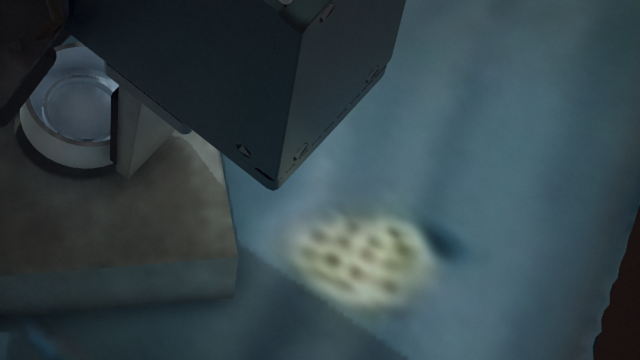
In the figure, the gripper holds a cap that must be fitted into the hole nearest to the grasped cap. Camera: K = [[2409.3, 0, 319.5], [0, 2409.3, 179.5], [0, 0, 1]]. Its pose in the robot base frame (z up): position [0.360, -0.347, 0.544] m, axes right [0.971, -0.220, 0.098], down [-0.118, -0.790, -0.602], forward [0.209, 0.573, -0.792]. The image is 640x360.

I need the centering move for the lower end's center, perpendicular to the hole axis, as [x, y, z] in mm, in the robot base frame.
[-0.6, -0.6, 0.0]

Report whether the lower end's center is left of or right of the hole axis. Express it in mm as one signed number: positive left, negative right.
-0.5

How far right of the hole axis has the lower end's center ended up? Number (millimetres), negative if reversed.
0.5

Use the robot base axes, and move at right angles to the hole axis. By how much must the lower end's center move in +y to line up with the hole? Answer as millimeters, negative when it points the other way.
-0.6

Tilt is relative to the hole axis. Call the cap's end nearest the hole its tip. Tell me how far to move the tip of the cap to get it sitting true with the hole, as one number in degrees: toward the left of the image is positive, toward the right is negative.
-5.6°

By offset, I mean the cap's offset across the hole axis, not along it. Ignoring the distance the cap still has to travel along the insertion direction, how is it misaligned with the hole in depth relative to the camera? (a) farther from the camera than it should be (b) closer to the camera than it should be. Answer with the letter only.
a

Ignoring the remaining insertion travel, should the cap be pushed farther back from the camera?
No.

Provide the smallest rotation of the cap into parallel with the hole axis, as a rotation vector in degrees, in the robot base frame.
[-6, -5, 0]

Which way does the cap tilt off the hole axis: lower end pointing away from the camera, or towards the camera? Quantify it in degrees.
Away, 5.1°

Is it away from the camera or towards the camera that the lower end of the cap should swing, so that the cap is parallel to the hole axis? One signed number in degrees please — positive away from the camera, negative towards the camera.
-5.1
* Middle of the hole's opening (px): (79, 127)
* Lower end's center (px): (81, 118)
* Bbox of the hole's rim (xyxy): [14, 77, 144, 179]
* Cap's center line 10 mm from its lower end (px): (85, 98)
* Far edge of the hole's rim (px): (80, 77)
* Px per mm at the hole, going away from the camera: 2.8
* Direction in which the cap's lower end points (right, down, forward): [-0.20, 0.52, 0.83]
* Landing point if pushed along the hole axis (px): (81, 125)
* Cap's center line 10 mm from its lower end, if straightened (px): (82, 95)
